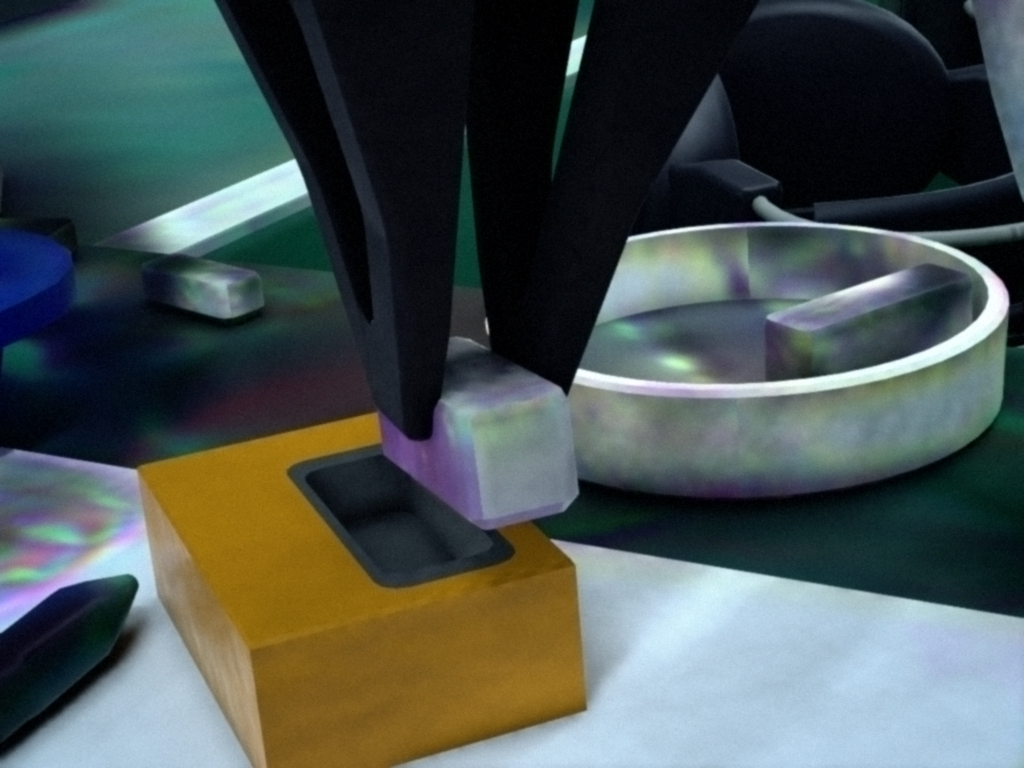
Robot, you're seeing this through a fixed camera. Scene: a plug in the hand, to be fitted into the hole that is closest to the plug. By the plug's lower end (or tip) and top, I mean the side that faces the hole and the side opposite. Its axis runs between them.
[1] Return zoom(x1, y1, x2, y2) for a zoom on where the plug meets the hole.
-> zoom(210, 198, 780, 768)
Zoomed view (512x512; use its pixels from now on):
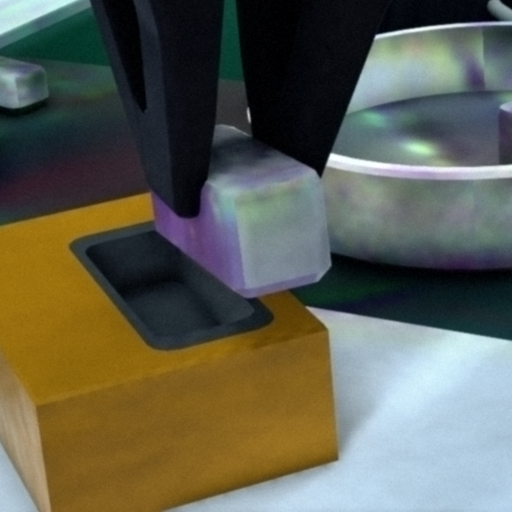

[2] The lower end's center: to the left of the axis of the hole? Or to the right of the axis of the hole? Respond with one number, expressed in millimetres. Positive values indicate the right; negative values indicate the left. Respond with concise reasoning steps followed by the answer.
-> Lower end at (240, 258), hole at (165, 279)
Gap along the axis ≈ 8.3 mm
Pushed straight in, it lands at (245, 310)
Its miss has a component of 76.2 px to the right
Scale that way ≈ 6.65 px/mm
Offset = 76.2 / 6.65 = 11.5 mm
Answer: 11.5

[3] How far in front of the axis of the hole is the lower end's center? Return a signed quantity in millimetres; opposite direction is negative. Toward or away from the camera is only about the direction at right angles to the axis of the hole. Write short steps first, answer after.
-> Lower end at (240, 258), hole at (165, 279)
Gap along the axis ≈ 8.3 mm
Pushed straight in, it lands at (245, 310)
Its miss has a component of 39.7 px toward the viewer
Scale that way ≈ 2.81 px/mm
Offset = 39.7 / 2.81 = 14.1 mm
Answer: 14.1

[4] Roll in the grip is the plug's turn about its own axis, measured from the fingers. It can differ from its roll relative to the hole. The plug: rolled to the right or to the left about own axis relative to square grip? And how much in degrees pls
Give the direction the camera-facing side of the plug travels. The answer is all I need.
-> Left, 1 deg

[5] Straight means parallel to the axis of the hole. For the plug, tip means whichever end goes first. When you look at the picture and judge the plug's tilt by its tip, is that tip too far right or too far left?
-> The tip is too far right.

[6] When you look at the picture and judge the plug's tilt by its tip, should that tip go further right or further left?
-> The tip should go further left.

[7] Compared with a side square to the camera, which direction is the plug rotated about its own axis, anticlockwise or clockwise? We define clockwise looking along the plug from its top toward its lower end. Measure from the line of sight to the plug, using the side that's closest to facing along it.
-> Anticlockwise

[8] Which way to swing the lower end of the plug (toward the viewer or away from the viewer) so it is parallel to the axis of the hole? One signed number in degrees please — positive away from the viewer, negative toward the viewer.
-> 6

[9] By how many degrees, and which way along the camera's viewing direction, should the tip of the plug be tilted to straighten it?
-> 6° away from the camera

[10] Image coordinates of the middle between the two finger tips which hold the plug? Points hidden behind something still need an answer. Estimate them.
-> (230, 195)

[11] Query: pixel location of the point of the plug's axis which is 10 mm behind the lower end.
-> (232, 193)

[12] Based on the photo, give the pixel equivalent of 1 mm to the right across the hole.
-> 6.5

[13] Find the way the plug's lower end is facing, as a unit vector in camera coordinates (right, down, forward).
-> [0.12, 0.96, 0.26]

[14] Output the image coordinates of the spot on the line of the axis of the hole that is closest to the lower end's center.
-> (159, 229)
